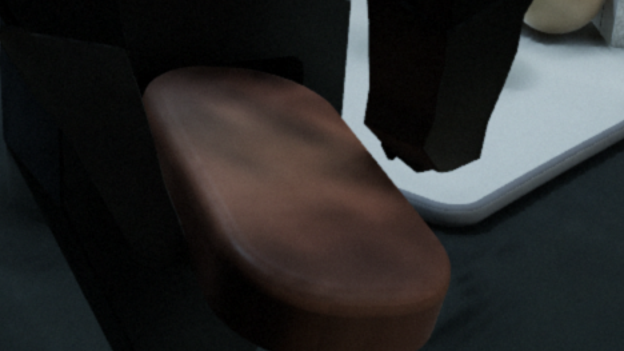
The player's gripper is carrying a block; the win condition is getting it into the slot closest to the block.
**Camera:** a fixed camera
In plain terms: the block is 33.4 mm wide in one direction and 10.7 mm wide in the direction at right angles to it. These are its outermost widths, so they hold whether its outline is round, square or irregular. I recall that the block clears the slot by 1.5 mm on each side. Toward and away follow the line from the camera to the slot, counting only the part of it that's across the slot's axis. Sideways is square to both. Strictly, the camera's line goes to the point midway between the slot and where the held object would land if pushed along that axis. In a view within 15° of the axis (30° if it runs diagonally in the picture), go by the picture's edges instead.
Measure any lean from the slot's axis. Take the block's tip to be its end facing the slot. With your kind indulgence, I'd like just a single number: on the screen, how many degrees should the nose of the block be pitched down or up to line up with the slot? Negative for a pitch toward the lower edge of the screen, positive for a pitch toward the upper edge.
-11°

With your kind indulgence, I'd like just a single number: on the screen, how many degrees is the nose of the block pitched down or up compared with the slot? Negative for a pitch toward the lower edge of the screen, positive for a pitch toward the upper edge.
+11°

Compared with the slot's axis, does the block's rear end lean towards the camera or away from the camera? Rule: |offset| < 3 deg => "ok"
ok

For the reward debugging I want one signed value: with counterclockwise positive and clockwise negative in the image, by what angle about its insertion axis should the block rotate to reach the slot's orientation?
7°

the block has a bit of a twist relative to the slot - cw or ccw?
cw

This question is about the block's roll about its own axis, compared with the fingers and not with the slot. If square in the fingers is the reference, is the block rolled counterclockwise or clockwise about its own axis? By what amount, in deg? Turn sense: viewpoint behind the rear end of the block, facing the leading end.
16 deg clockwise

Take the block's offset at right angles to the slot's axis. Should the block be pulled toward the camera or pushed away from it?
pushed

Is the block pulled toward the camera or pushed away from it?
pulled
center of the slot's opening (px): (211, 102)
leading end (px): (213, 90)
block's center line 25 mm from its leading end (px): (261, 164)
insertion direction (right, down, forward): [-0.46, -0.38, 0.81]
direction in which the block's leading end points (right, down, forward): [-0.32, -0.52, 0.79]
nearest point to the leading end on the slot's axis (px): (215, 105)
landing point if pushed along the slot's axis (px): (209, 87)
